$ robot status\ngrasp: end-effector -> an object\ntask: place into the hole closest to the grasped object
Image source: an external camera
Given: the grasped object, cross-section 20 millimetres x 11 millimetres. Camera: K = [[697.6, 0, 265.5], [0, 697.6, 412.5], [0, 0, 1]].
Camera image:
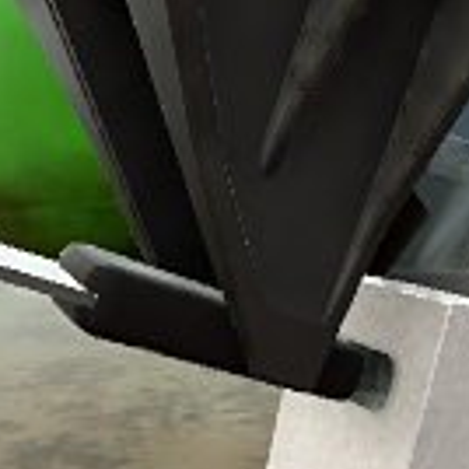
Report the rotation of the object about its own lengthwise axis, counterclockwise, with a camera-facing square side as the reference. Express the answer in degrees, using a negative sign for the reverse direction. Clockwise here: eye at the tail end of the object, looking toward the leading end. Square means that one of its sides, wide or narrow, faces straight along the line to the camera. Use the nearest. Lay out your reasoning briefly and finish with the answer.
Across its leading end, its midline runs from [328, 388] to [347, 342]
Square to the camera, that would run from [330, 389] to [345, 341]
So it's rolled about 9° clockwise
Final answer: -9
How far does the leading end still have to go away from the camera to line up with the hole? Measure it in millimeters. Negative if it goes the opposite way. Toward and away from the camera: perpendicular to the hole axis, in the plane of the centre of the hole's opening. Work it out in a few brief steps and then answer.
Leading end at [337, 365], hole at [356, 373]
Gap along the axis ≈ 7.6 mm
Pushed straight in, it lands at [366, 367]
Its miss has a component of 9.7 px toward the camera
Scale that way ≈ 3.33 px/mm
Offset = 9.7 / 3.33 = 2.9 mm
Final answer: +2.9
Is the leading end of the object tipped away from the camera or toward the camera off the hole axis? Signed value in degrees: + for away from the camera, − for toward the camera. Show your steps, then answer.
If it were straight, the object would be seen about 50° from end-on
It's seen about 48° from end-on
Its tail end leans 50 - 48 = 2° toward the camera, so its leading end points away from the camera
Final answer: +2
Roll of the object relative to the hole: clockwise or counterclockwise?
Clockwise
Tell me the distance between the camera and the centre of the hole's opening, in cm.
14.5 cm
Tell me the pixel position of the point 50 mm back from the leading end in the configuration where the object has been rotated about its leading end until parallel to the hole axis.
[92, 348]
